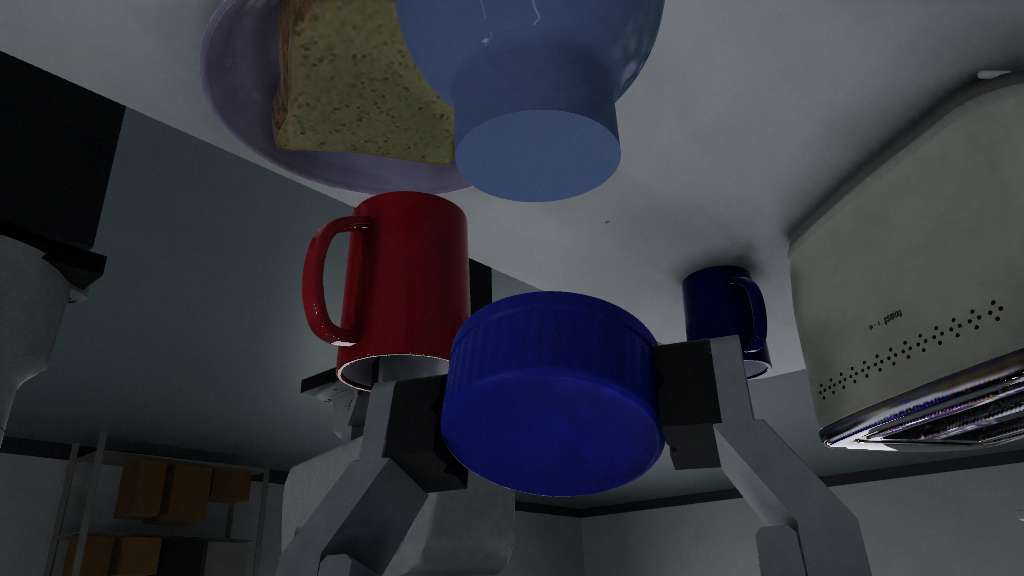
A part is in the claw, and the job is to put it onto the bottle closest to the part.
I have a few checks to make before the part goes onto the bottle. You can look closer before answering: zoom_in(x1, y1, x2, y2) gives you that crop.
zoom_in(270, 50, 770, 550)
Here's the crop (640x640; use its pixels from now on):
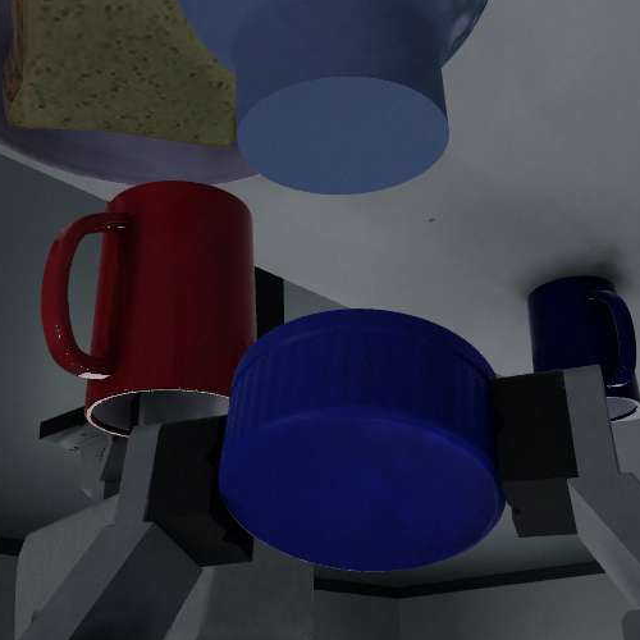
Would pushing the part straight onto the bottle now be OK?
No. Tilt the part's back end 5° right and 22° to the far side, pivoting on its leading end. Move the part 1.2 mm left and 5.7 mm to the near side. Then slide it straight on.
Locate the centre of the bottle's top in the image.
(343, 141)
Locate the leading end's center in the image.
(365, 401)
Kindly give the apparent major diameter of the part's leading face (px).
270
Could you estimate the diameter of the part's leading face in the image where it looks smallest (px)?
172
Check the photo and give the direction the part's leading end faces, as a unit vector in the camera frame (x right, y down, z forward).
[0.09, -0.70, 0.71]
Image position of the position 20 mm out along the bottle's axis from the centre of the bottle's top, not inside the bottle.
(349, 249)
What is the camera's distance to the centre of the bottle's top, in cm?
15.5 cm
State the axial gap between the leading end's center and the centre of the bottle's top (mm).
43.0
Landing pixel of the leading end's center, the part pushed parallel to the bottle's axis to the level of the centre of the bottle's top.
(352, 160)
